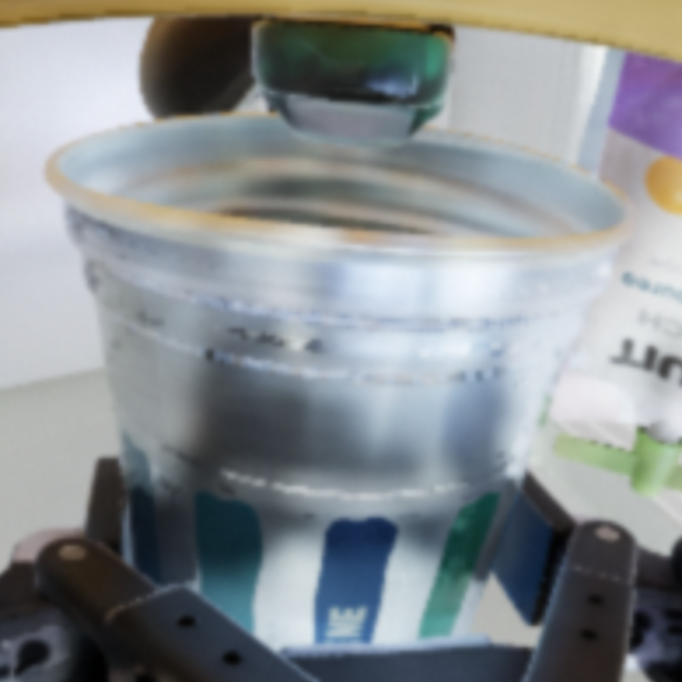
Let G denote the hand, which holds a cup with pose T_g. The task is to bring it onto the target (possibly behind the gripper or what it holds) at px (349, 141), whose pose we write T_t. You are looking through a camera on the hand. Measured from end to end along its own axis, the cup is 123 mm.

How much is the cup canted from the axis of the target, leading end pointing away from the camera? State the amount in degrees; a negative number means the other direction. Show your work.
Leading end at x=344, y=151
50 mm back along its center line: x=323, y=416
If it were straight, that would be at x=326, y=413
The difference has a component of 3.3 px toward the camera
At about 2.7 px/mm, that's 3.3 / 2.7 = 1.2 mm
Its tail end leans asin(1.2 / 50) = 1° that way, so its leading end points away from the camera
Final answer: +1
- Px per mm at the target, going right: 6.3
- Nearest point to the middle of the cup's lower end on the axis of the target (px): x=348, y=154
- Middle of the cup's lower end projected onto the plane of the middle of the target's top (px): x=345, y=139
